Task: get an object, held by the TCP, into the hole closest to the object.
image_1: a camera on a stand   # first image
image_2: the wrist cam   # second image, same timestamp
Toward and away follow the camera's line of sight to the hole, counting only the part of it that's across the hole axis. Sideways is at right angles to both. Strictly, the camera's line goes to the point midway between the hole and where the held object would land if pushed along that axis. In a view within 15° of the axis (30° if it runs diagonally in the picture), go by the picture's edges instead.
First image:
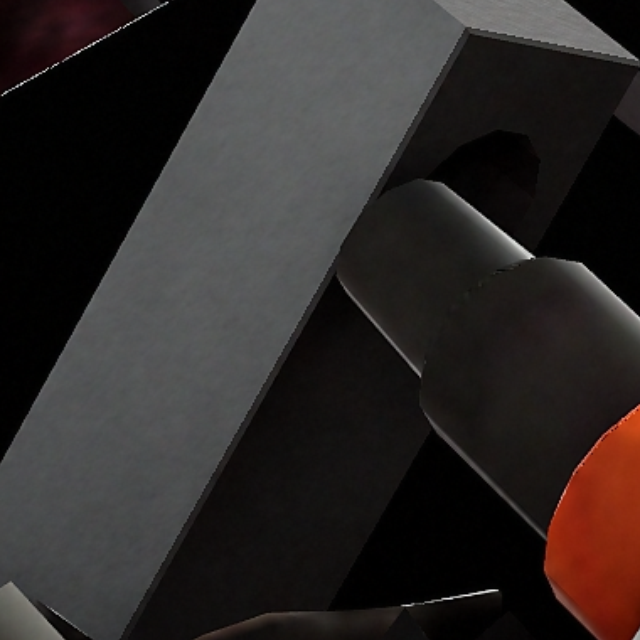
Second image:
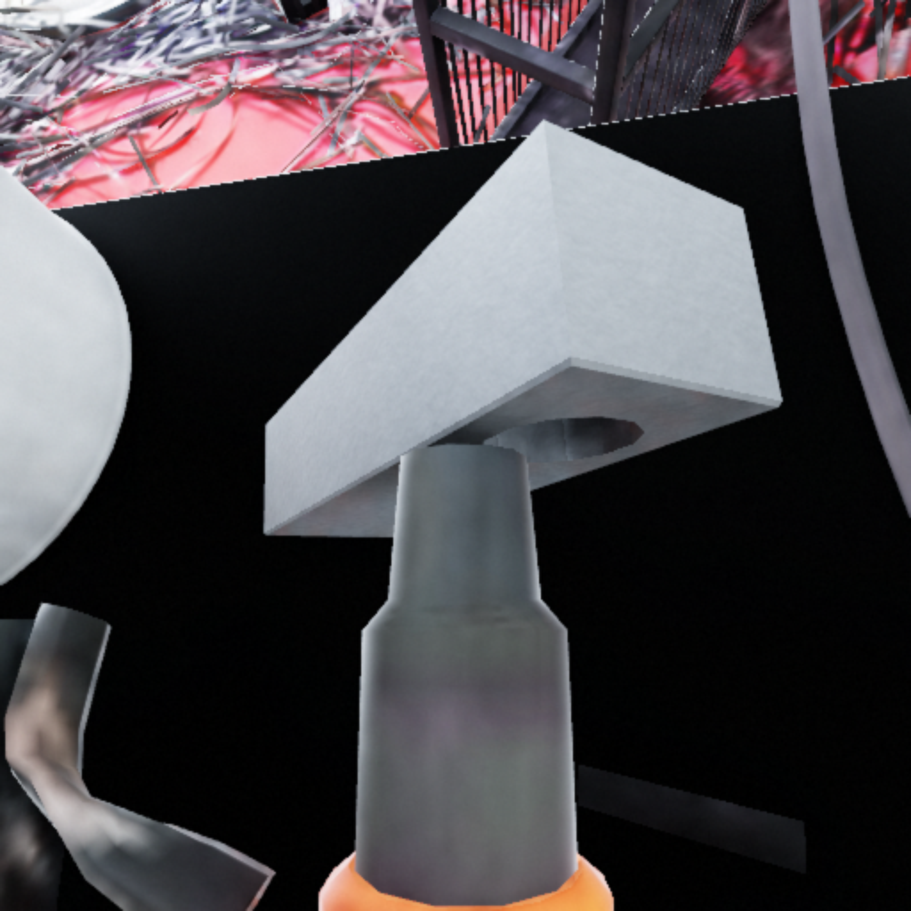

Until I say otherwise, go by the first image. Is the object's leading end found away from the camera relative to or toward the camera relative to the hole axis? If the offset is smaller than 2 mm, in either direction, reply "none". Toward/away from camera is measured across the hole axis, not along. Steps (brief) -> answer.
The first image: leading end at (395, 238), hole at (466, 211)
The second image: leading end at (463, 460), hole at (560, 442)
Let g be the gap along the axis, d the offset away from the first image's camera, and s the offset downward in the first image
s ≈ 6.5 mm
In the first image it looks -3.6 mm out along the axis: 0.84 g + 0.54 d = -3.6
In the second image it looks -10.7 mm across the axis (right is positive): 0.5 d - 0.87 s = -10.7
Solving: g = 2.2 mm, d = -10.1 mm
Answer: toward

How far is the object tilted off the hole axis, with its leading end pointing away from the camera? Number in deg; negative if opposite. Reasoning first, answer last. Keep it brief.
If it were straight, the object would be seen about 57° from end-on
It's seen about 55° from end-on
Its tail end leans 57 - 55 = 2° toward the camera, so its leading end points away from the camera
Answer: 2

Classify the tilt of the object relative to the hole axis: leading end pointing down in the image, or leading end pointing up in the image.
up
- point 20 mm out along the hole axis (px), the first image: (602, 324)
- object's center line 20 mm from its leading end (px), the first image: (521, 360)
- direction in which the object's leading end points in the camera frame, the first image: [-0.60, -0.57, 0.56]
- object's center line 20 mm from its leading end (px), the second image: (464, 650)
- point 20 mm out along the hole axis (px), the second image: (579, 618)
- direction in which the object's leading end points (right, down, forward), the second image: [0.00, -0.97, 0.25]
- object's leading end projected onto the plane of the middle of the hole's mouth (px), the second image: (462, 439)
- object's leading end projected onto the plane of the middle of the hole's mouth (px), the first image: (379, 225)

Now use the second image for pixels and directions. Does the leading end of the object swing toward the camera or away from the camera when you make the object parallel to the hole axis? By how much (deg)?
0°
